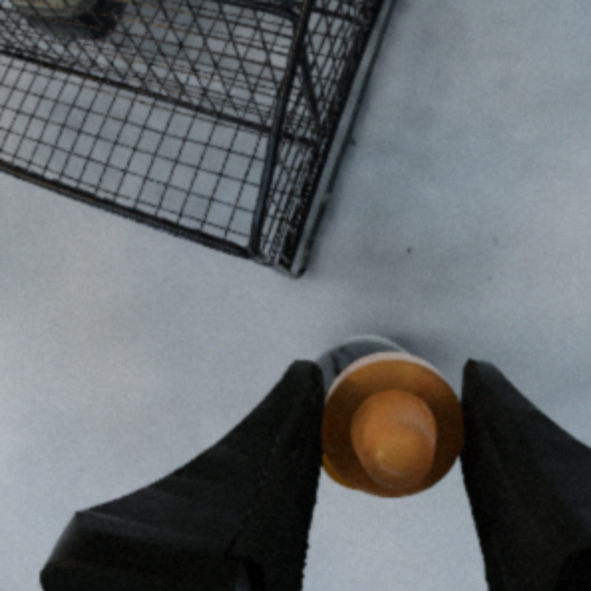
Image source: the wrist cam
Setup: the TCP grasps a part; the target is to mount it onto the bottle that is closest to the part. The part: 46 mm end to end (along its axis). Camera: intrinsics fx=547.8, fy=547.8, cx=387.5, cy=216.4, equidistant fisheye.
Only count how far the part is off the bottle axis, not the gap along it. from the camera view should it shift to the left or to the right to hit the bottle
to the left

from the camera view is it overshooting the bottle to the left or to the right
to the right

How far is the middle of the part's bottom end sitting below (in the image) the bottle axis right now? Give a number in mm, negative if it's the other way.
-11.0

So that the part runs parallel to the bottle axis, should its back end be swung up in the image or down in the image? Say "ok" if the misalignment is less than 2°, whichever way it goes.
ok

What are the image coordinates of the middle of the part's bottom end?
(390, 416)

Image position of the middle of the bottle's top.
(363, 446)

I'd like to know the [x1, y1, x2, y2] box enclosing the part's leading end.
[324, 352, 455, 478]

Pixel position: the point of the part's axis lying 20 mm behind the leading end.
(393, 431)

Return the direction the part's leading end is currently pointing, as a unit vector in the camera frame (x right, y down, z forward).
[-0.02, 0.21, 0.98]

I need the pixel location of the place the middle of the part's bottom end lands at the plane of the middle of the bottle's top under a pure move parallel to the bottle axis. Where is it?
(388, 407)
